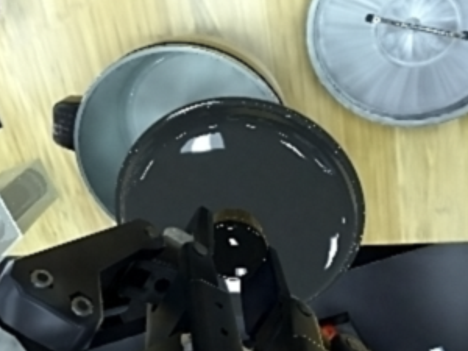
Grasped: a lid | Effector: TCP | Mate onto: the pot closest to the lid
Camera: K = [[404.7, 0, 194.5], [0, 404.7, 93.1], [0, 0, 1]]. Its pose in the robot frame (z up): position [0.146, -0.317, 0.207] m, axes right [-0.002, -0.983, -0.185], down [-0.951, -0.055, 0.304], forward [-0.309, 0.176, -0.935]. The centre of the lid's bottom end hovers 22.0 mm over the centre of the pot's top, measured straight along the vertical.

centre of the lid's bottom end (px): (234, 214)
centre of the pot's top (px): (179, 157)
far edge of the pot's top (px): (155, 246)
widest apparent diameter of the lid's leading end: 250 px
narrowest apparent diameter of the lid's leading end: 217 px
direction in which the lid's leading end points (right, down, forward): [0.13, -0.27, 0.95]
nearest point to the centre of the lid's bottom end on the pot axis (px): (169, 178)
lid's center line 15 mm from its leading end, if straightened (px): (231, 234)
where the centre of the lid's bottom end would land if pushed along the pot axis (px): (238, 191)

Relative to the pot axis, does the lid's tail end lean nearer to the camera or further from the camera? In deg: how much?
nearer, 3 degrees

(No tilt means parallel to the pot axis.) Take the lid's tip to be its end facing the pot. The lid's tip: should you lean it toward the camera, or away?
toward

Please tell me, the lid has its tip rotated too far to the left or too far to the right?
Too far to the left.

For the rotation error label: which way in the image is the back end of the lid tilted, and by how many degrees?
Right, 3°

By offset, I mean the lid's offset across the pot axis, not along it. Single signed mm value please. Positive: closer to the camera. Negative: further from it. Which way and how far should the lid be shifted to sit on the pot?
8.2

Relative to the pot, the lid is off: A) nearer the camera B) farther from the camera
B

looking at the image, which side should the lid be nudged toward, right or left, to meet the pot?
left

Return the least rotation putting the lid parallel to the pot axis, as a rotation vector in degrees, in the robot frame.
[-3, -2, 0]

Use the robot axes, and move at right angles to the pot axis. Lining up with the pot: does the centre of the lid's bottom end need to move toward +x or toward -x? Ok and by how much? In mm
+x, 17.1 mm

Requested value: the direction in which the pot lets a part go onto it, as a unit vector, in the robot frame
[0.00, 0.00, -1.00]

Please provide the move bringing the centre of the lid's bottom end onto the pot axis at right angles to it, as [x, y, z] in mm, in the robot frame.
[17.1, 32.5, 0.0]
